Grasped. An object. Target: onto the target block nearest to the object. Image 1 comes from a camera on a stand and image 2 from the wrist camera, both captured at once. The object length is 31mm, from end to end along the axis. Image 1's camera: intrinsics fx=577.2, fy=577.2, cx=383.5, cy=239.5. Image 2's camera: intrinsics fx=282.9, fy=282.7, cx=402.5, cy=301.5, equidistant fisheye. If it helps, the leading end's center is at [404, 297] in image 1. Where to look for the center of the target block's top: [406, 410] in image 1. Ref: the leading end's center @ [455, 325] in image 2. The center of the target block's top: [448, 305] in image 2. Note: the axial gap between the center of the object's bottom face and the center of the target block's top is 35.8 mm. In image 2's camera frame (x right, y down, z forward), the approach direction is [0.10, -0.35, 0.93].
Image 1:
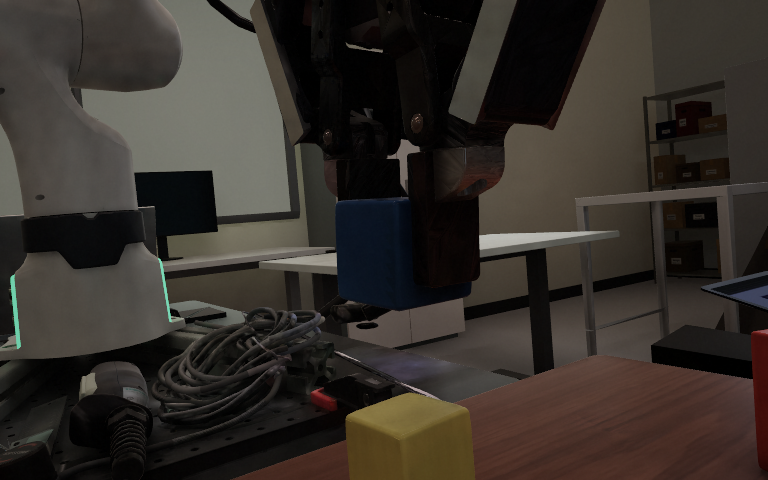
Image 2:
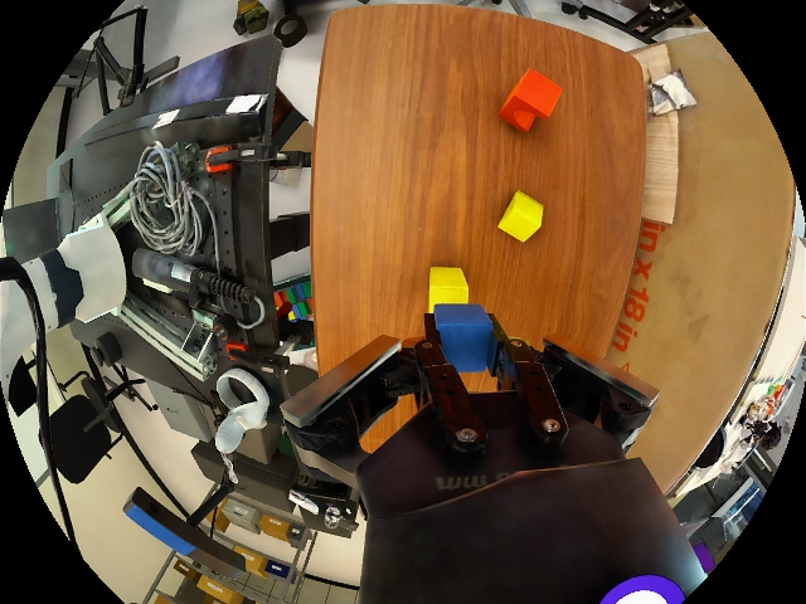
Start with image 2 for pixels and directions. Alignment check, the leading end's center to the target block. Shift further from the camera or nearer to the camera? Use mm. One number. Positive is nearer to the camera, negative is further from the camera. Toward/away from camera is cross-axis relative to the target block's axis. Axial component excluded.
0
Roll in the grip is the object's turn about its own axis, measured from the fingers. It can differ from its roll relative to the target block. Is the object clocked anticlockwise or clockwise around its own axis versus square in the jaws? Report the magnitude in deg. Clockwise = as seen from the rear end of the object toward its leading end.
1° clockwise
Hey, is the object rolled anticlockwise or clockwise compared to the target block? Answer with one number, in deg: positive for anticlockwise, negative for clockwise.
-1
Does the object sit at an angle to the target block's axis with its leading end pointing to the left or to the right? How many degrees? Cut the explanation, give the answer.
4° left
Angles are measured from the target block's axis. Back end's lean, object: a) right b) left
a
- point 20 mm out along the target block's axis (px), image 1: [401, 347]
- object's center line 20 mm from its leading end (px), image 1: [402, 233]
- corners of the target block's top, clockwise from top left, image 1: [341, 413], [409, 390], [472, 406], [402, 435]
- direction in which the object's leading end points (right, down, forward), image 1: [0.04, 1.00, 0.09]
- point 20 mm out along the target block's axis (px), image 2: [449, 316]
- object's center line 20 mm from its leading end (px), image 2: [460, 340]
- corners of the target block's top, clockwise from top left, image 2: [429, 286], [469, 287], [466, 323], [428, 322]
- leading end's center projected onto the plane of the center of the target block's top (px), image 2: [452, 304]
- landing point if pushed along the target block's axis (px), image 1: [413, 411]
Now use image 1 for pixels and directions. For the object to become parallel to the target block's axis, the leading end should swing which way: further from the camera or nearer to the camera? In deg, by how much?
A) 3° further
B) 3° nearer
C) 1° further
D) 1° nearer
B
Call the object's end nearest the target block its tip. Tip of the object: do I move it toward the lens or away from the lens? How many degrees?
Toward the lens, 3°
